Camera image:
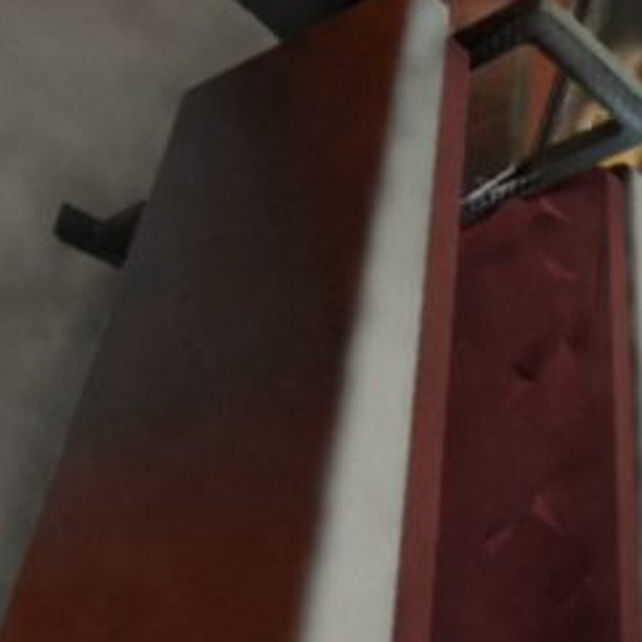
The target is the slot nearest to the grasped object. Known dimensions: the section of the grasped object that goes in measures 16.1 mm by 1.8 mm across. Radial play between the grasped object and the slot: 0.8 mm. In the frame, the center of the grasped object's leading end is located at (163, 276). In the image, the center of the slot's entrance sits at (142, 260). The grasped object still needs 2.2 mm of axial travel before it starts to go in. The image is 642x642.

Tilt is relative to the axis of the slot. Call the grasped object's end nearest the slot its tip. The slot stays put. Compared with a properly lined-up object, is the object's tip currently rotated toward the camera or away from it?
The tip is rotated 7° toward the camera.
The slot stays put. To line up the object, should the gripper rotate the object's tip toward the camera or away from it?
Rotate the tip 7° away from the camera.
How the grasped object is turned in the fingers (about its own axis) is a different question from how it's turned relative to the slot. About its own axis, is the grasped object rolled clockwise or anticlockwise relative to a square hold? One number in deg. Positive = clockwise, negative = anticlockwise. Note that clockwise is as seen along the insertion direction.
0
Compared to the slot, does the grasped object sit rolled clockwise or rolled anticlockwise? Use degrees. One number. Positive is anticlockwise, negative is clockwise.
-1
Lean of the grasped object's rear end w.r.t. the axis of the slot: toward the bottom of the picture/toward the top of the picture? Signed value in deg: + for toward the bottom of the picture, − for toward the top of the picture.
-1
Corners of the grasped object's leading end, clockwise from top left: (92, 225), (232, 307), (230, 323), (88, 242)
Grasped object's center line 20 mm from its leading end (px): (334, 192)
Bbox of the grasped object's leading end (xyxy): [88, 225, 232, 323]
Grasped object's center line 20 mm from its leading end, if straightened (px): (317, 207)
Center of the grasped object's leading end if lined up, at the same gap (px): (157, 253)
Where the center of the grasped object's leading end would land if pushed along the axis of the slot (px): (149, 282)
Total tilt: 7°
